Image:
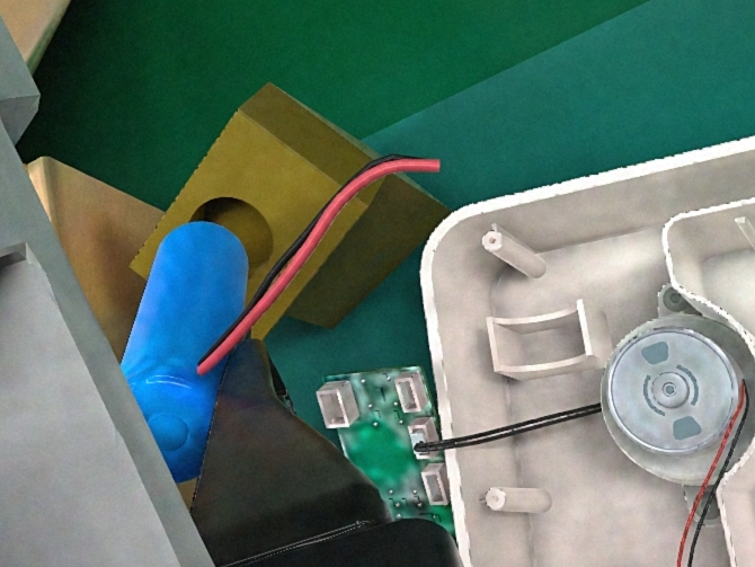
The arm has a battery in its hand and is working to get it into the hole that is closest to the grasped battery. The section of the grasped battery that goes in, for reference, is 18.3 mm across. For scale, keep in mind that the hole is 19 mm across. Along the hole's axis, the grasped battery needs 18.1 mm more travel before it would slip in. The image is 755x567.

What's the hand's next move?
Tilt the battery's rear end 14 degrees left, pivoting on its leading end. Shift the battery 1.8 mm down in the image. Then push it straight in.
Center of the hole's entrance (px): (229, 239)
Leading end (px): (202, 263)
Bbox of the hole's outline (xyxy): [186, 197, 273, 281]
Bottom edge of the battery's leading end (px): (203, 306)
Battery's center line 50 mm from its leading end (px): (177, 382)
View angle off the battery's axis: 22 degrees
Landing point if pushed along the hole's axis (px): (229, 231)
